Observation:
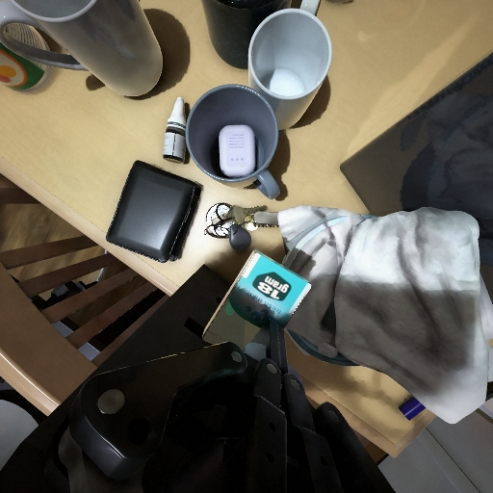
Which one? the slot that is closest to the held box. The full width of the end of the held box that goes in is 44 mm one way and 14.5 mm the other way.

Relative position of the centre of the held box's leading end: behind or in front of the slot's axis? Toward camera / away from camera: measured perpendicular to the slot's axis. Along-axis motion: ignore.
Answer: in front

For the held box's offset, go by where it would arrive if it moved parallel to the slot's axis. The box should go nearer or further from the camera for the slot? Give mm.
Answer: Further, 11.3 mm.

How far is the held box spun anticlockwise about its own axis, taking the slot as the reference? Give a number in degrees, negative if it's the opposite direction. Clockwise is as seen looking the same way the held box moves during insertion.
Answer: 0

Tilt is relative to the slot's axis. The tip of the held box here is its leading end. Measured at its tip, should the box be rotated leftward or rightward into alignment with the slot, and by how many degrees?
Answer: Leftward, 7°

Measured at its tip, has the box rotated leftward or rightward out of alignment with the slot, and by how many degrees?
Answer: Rightward, 7°

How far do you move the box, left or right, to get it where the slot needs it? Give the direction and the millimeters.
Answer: 16.1 mm left

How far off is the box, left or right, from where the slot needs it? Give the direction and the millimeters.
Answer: 16.1 mm right

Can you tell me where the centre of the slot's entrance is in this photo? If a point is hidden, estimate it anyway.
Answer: (209,337)

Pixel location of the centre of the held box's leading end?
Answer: (229,348)

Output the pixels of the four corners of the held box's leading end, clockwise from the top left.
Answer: (204,328), (255,357), (256,370), (200,338)

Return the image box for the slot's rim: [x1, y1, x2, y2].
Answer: [183, 316, 233, 360]

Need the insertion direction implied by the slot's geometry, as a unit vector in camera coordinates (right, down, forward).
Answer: [-0.61, 0.78, 0.11]

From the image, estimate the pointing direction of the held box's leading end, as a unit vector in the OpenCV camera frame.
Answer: [-0.51, 0.85, 0.10]

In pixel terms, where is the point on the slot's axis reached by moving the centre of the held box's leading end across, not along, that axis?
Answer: (217,327)

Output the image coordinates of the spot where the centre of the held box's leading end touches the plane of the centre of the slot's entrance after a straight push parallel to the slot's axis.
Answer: (220,359)
